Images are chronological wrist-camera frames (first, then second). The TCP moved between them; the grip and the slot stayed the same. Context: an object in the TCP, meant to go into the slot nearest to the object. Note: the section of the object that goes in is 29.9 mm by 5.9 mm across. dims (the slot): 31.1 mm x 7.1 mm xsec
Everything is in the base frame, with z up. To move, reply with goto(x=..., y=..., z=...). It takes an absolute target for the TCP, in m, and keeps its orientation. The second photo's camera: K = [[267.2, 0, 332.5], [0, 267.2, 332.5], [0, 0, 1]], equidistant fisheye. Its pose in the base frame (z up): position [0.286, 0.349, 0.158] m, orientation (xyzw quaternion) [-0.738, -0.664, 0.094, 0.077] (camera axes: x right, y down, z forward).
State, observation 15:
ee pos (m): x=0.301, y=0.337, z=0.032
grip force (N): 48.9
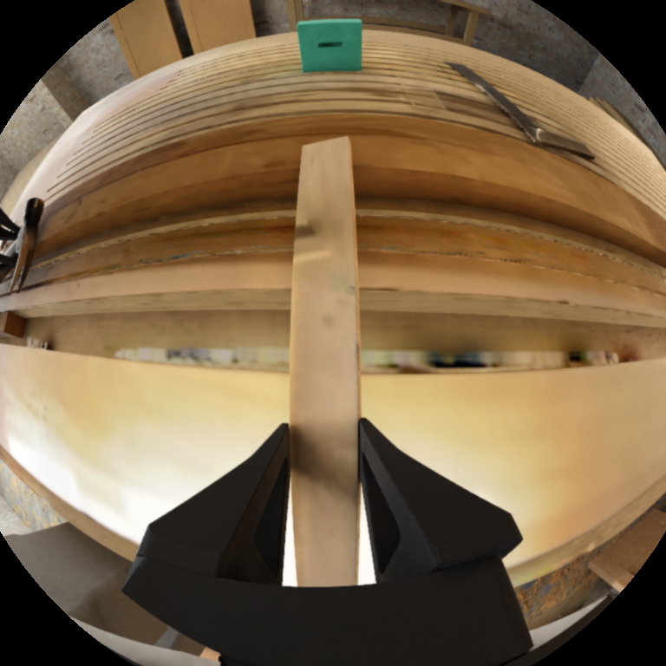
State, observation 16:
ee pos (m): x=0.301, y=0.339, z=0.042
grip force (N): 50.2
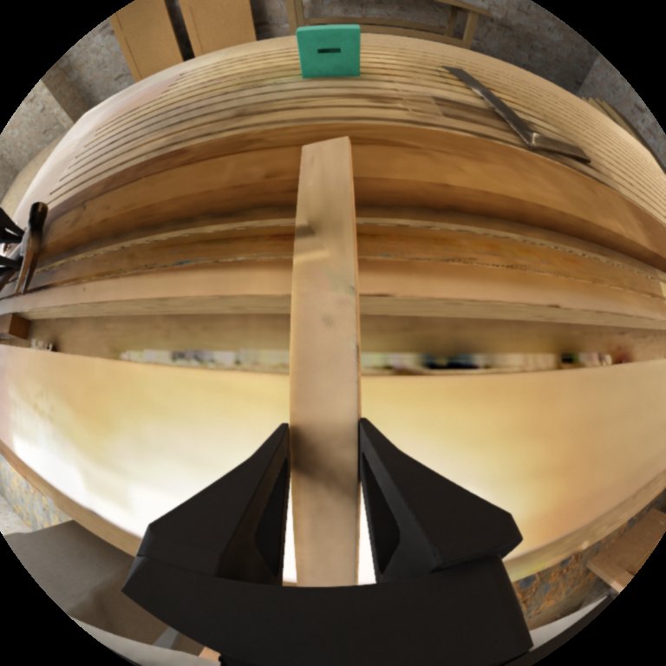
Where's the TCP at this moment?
x=0.301, y=0.339, z=0.042
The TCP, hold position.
goto(x=0.301, y=0.339, z=0.042)
